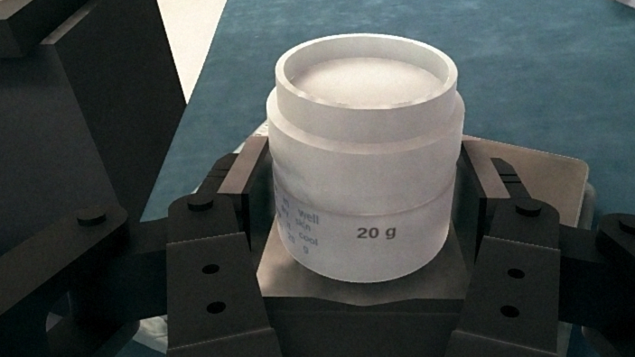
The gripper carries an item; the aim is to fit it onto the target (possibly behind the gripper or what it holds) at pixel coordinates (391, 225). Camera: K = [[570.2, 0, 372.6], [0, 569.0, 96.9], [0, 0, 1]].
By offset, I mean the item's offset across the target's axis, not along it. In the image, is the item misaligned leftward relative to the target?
Yes
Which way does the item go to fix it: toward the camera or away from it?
Away from the camera, 5.0 mm.
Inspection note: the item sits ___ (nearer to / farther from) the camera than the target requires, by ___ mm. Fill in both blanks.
Nearer to, 5.0 mm
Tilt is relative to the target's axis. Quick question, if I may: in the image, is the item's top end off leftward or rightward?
It is off 5° rightward.
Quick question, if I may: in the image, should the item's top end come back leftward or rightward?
It should come back 5° leftward.
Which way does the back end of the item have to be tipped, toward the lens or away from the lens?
Toward the lens
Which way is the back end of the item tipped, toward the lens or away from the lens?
Away from the lens
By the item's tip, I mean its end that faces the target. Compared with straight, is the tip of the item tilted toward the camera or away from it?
The tip is tilted 5° toward the camera.
